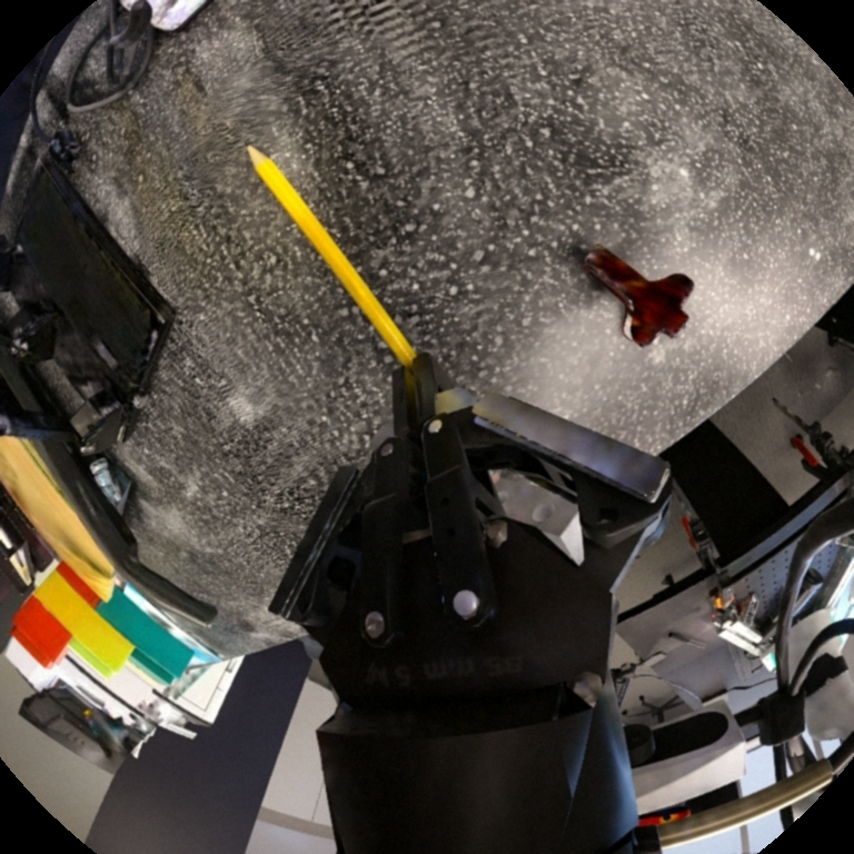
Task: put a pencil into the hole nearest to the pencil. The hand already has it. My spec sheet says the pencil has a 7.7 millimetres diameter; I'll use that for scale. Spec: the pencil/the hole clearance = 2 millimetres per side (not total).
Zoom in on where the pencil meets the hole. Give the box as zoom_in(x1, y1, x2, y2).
zoom_in(460, 450, 580, 570)
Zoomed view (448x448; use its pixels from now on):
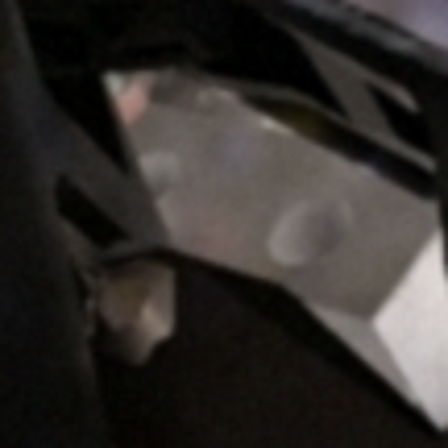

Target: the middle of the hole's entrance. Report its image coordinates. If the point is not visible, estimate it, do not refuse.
x=143, y=181

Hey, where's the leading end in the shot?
x=127, y=106

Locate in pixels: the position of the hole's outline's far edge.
x=130, y=163

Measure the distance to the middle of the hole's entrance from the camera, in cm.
20.4 cm

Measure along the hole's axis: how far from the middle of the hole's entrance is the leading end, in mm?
14 mm

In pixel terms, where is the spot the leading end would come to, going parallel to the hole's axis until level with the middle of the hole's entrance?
x=174, y=173

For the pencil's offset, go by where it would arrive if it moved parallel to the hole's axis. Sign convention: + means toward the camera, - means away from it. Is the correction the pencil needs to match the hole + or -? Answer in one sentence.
The correction is -.

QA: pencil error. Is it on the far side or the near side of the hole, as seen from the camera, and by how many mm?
Near side, 3 mm

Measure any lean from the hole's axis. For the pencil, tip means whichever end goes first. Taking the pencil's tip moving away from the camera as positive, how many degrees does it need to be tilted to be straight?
-9°

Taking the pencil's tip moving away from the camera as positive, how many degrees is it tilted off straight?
9°

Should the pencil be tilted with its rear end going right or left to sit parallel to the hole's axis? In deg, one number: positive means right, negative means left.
0

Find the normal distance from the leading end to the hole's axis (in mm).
5 mm
